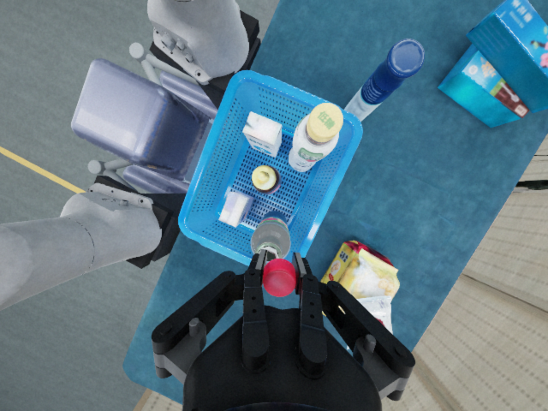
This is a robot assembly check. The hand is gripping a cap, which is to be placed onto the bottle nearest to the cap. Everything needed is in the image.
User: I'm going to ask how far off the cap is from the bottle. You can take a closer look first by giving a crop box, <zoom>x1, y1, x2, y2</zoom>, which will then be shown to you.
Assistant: <zoom>230, 220, 330, 320</zoom>
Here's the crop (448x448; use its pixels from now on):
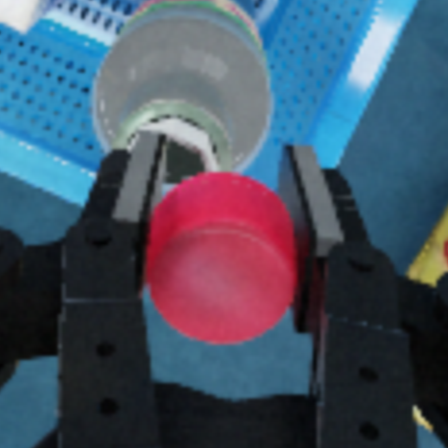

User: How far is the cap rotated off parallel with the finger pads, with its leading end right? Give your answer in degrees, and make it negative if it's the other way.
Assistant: 0

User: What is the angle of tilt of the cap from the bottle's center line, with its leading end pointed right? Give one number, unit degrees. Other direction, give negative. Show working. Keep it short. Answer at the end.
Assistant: Leading end at (221, 234)
10 mm back along its center line: (221, 266)
If it were straight, that would be at (220, 259)
The difference has a component of 1.2 px right
At about 4.98 px/mm, that's 1.2 / 4.98 = 0.2 mm
Its tail end leans asin(0.2 / 10) = 1° that way, so its leading end points left
Answer: -1

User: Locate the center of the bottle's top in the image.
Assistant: (166, 182)

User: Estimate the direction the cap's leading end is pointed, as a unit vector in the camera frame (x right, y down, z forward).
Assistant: [0.03, -0.24, 0.97]

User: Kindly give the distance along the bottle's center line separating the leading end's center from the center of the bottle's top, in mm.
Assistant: 25.0 mm

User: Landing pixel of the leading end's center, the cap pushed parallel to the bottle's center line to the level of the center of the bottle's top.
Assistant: (221, 184)
